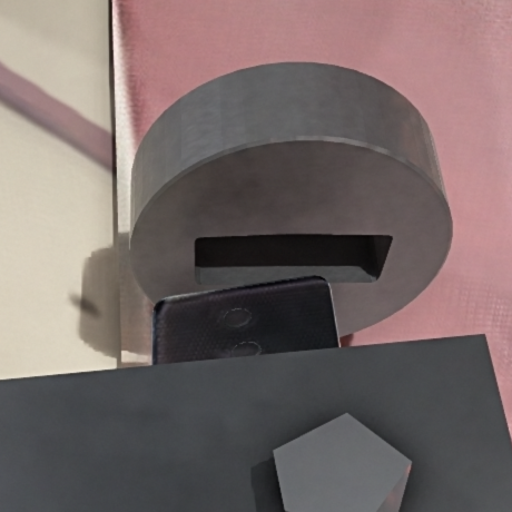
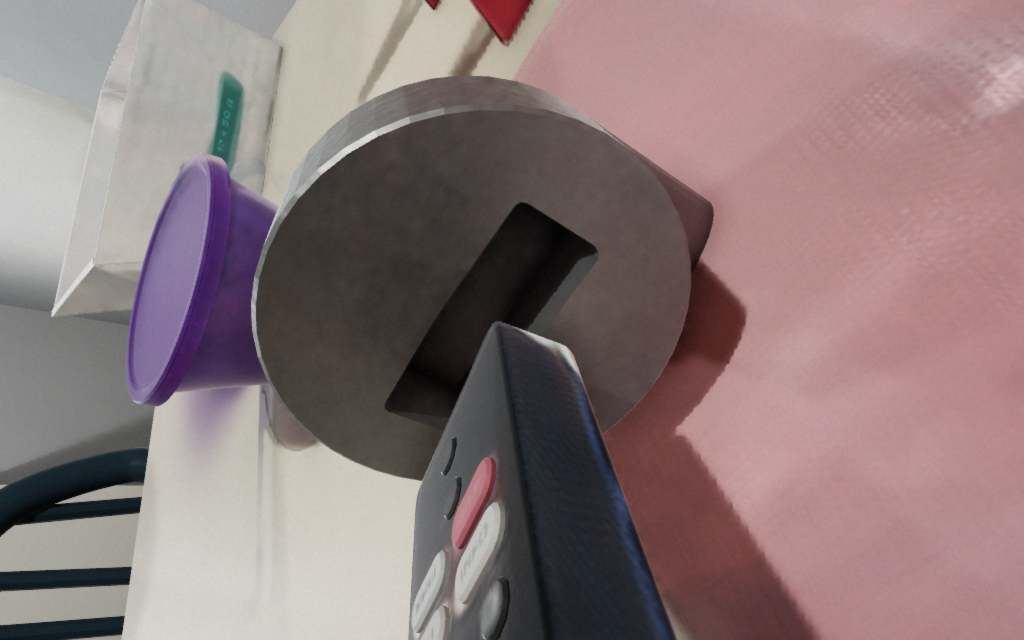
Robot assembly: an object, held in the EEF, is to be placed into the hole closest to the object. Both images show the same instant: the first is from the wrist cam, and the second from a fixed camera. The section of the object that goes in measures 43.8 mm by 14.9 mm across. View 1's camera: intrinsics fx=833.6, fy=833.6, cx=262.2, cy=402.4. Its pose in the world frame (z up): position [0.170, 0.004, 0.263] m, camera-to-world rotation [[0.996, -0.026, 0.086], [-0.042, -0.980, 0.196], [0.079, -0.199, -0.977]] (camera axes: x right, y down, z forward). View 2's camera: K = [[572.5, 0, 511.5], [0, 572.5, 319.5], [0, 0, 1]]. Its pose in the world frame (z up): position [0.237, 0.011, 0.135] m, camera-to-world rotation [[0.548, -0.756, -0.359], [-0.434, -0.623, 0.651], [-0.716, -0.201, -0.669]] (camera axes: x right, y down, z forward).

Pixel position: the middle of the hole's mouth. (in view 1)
(291, 260)
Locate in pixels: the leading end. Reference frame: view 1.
(243, 303)
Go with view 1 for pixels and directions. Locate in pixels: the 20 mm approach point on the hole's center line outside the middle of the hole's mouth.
(298, 326)
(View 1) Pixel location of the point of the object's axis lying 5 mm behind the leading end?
(244, 318)
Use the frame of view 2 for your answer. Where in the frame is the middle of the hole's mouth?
(486, 332)
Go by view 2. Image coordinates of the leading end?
(487, 420)
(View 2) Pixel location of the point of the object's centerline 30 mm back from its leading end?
(501, 559)
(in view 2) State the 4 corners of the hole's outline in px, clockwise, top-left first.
(515, 196), (606, 248), (464, 437), (377, 408)
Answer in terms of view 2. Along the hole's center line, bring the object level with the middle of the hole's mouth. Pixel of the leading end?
(480, 391)
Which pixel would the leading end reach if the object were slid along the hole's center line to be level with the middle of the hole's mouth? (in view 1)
(241, 276)
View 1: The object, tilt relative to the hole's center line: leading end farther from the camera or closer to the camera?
farther
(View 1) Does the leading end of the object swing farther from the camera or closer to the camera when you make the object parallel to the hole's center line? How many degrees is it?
closer, 6°
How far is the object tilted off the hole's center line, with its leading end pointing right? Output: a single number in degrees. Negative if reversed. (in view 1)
-1
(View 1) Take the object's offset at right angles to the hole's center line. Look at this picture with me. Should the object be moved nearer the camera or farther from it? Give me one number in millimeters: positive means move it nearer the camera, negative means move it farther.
+5.0 mm
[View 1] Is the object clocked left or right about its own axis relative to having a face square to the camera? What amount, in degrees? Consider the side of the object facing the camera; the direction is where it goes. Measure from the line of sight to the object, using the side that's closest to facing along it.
left, 6°
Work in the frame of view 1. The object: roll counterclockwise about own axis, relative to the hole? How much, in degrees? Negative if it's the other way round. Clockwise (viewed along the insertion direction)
11
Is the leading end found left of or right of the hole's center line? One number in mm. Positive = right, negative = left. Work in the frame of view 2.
-3.8
